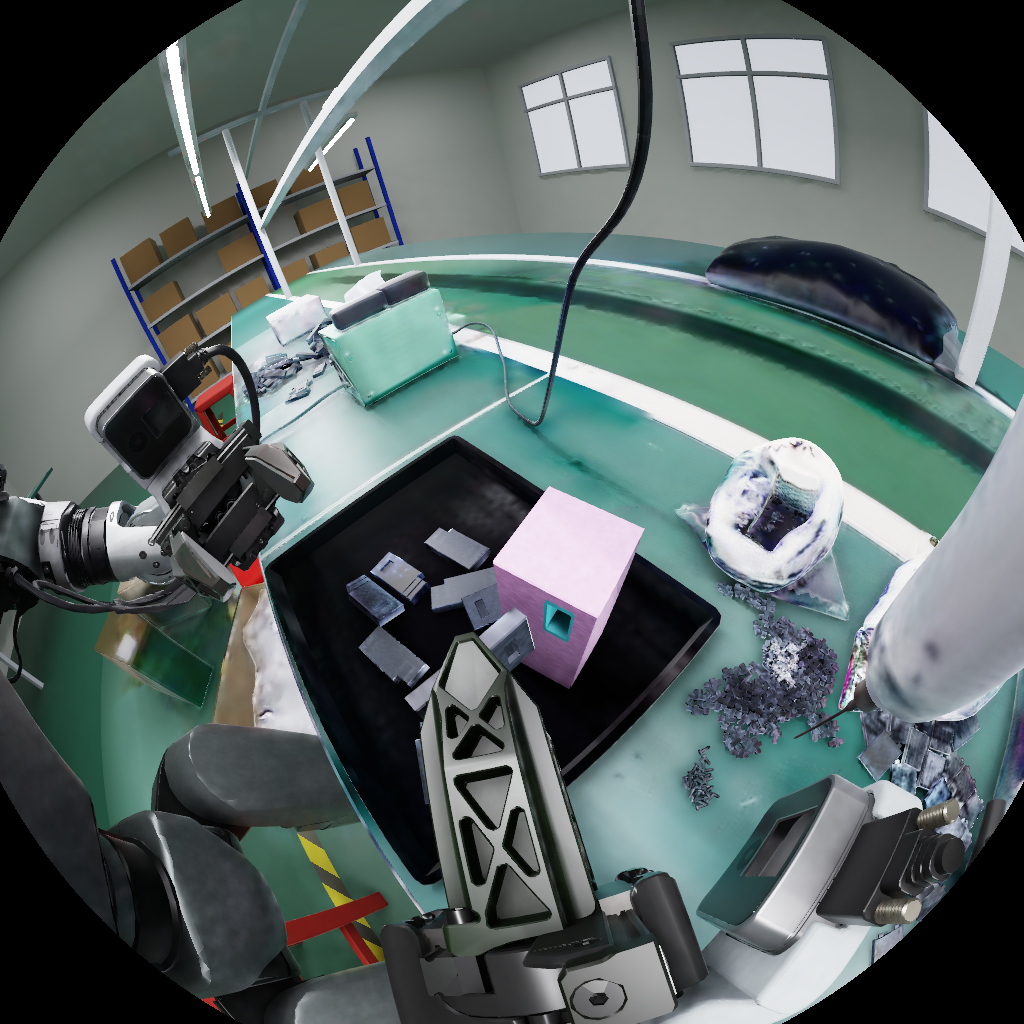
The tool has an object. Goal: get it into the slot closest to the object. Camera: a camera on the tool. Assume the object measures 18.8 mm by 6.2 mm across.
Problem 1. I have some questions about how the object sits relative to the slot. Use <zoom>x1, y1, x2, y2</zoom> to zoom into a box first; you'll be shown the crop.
<zoom>410, 500, 700, 790</zoom>
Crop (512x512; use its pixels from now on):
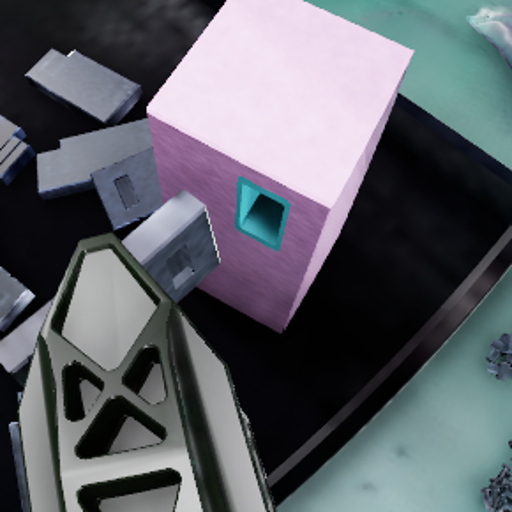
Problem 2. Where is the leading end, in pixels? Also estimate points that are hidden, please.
(202, 227)
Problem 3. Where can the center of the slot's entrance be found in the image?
(260, 217)
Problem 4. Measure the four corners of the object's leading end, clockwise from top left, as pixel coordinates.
(181, 187), (207, 206), (222, 263), (199, 245)
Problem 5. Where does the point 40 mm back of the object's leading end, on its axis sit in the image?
(28, 377)
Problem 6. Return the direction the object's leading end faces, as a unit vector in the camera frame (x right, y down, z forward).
[0.72, -0.54, 0.45]
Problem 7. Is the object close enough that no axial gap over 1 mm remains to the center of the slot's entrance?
No
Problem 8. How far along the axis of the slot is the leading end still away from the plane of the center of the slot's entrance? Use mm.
7.4 mm
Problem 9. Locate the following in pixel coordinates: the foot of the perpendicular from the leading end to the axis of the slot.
(239, 250)
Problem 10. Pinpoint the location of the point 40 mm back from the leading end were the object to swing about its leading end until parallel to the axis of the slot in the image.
(72, 415)
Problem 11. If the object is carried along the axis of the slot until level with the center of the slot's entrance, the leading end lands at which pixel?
(224, 194)
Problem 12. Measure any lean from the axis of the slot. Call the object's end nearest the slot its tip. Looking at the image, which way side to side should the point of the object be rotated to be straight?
Left
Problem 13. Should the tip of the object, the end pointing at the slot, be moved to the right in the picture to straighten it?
No
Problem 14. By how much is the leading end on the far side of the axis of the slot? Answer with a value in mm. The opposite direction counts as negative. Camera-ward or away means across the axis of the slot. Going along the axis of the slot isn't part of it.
-0.1
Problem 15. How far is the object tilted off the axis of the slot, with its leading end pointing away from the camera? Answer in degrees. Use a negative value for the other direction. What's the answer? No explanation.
+1
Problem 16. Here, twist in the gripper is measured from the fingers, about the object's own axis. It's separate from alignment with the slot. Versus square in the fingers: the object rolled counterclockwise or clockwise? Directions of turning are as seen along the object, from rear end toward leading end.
Counterclockwise
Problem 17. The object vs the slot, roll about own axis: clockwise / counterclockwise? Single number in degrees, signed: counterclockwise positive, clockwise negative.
+14
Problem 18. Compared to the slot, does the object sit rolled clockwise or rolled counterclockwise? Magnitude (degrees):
Counterclockwise, 14°
